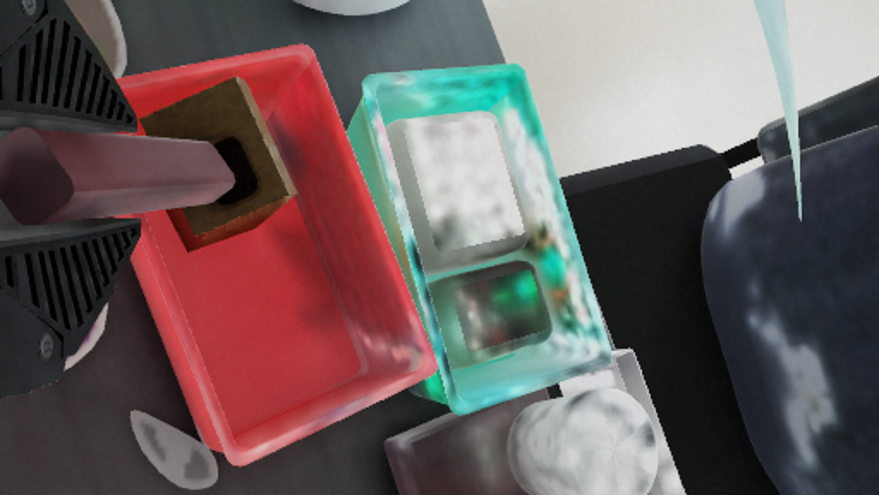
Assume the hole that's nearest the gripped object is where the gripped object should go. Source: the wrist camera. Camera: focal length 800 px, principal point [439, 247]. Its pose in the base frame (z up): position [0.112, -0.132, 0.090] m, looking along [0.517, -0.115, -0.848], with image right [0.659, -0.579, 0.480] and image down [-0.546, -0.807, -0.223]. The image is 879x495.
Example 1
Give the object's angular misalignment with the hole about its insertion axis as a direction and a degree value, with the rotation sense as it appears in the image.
anticlockwise 12 deg
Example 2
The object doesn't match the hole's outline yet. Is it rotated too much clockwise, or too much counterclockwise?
It's rotated too much counterclockwise.
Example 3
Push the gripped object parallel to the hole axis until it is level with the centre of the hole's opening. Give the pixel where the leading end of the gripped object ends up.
[207, 172]
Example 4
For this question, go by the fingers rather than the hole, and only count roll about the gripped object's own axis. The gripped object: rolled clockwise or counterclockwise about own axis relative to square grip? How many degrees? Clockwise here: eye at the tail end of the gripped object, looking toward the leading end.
counterclockwise, 35°
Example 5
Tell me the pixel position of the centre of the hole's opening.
[223, 171]
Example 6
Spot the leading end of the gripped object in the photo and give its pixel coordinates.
[206, 172]
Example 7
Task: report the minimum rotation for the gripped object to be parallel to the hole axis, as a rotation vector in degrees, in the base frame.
[3, 5, 2]
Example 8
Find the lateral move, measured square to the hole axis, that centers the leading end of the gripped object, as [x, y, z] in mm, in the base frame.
[4.1, -3.0, 2.7]
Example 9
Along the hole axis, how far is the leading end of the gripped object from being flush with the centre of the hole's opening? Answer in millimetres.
Hard to tell from nearly end-on: probably 0 to 14 mm. A side view would help.
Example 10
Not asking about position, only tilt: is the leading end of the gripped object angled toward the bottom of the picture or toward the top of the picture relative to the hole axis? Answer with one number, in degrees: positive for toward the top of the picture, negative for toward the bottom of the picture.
-1
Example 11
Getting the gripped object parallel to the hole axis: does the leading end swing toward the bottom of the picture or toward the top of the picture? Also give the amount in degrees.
up, 1°
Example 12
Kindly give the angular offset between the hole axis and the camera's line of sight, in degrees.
13°
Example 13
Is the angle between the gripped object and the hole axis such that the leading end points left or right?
right
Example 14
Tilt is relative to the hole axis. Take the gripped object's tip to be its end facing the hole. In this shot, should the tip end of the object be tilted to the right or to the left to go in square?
It should be tilted to the left.
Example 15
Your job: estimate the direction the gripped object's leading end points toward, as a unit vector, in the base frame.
[0.61, -0.07, -0.79]
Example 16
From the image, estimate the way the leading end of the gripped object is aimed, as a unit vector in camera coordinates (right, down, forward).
[0.07, -0.10, 0.99]
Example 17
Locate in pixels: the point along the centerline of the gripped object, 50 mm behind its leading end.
[146, 174]
